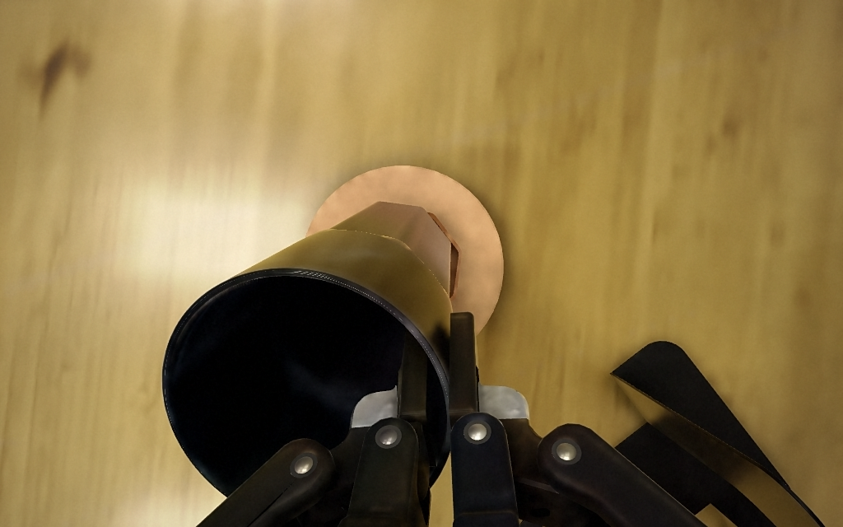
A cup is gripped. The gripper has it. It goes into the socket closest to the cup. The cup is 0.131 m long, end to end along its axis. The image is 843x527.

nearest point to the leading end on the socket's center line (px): (401, 266)
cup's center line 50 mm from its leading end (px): (372, 294)
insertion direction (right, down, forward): [0.00, 0.01, 1.00]
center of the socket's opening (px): (402, 266)
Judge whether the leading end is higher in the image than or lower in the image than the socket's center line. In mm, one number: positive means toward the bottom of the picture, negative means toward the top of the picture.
-5.5
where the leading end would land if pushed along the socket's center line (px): (396, 255)
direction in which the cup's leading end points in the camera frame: [0.14, -0.32, 0.94]
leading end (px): (395, 254)
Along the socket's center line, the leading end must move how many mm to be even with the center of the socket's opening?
Unclear when looking along the axis: roughly 0 to 18 mm. A look from the side would settle it.
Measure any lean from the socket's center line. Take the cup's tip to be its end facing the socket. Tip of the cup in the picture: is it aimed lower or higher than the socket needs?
higher
